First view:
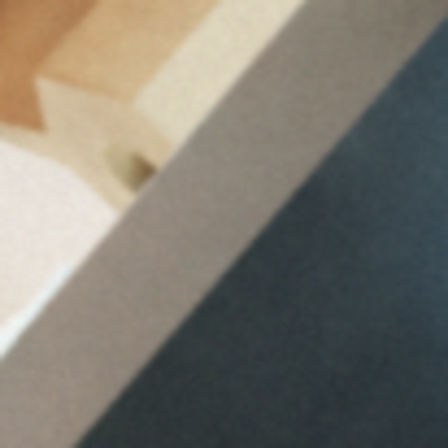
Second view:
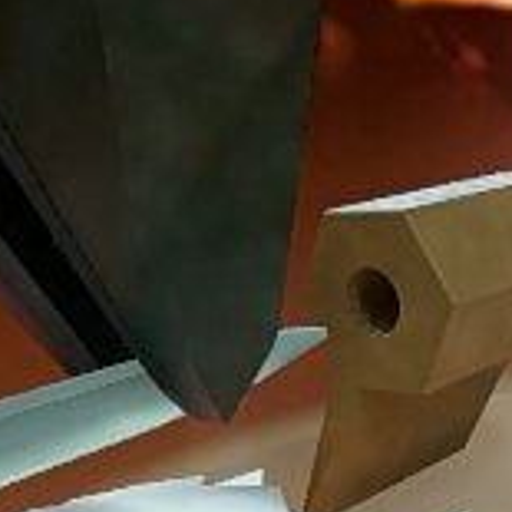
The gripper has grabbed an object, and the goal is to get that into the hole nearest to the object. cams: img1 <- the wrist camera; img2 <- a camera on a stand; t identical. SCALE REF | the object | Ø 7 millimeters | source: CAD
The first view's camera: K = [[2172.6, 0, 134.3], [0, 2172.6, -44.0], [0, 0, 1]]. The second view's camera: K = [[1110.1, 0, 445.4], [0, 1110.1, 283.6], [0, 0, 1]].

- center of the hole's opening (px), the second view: (372,302)
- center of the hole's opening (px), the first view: (142,179)
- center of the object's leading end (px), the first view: (71,268)
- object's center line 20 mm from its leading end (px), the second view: (216,369)
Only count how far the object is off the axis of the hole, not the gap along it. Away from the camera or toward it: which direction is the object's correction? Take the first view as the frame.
Toward the camera.
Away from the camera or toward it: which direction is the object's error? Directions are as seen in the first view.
Away from the camera.
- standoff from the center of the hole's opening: 10.2 mm
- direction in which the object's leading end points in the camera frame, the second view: [0.47, -0.16, 0.87]
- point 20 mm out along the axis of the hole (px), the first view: (1,342)
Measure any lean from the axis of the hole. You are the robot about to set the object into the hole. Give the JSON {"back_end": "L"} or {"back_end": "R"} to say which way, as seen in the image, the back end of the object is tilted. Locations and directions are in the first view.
{"back_end": "R"}
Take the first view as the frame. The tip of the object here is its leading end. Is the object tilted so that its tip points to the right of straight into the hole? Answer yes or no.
no
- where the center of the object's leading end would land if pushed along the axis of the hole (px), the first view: (141,186)
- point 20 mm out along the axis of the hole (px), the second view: (258,338)
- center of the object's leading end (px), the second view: (322,332)
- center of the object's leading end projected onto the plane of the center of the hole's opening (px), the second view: (377,314)
